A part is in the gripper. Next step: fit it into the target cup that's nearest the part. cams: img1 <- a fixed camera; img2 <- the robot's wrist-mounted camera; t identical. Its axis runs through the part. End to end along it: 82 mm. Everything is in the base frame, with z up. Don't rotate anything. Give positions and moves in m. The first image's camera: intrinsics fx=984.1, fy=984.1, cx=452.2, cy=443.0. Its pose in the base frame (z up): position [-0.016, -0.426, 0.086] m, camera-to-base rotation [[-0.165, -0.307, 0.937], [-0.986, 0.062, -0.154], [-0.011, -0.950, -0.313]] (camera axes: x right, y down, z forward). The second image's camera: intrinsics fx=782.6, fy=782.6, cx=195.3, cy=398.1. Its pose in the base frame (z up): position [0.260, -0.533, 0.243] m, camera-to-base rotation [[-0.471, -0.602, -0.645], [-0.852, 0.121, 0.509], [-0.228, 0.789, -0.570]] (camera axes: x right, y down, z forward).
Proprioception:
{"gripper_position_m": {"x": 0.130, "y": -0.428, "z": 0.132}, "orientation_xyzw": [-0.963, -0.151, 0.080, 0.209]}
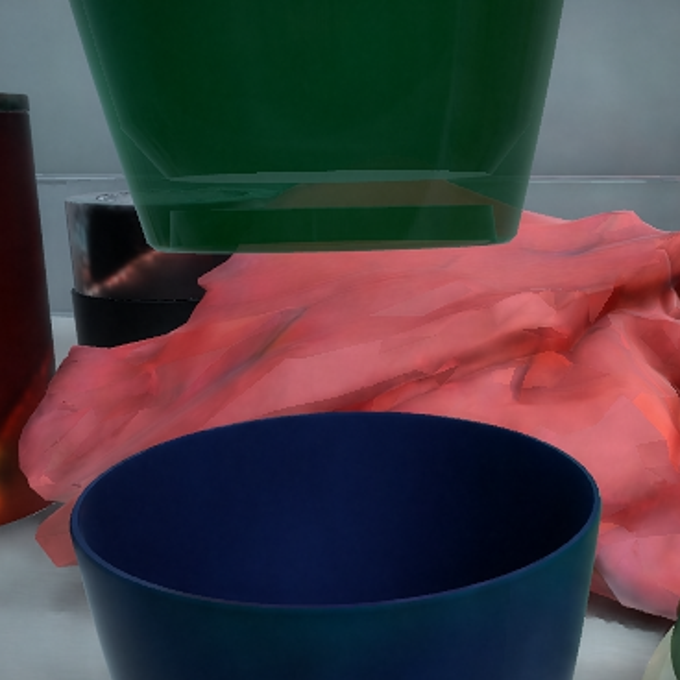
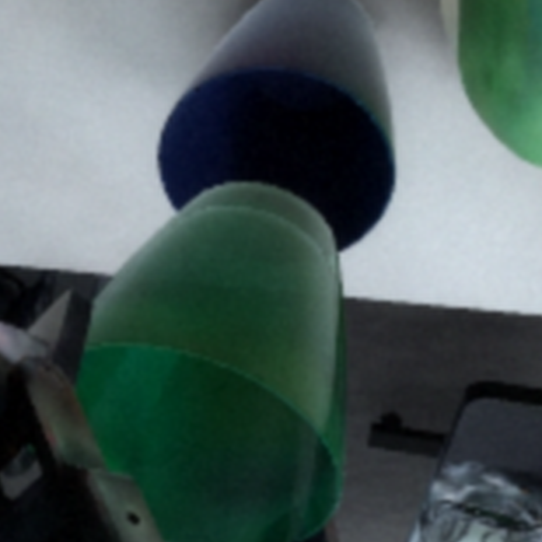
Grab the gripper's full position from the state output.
{"x": 0.130, "y": -0.428, "z": 0.132}
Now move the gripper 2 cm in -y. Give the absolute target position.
{"x": 0.130, "y": -0.448, "z": 0.132}
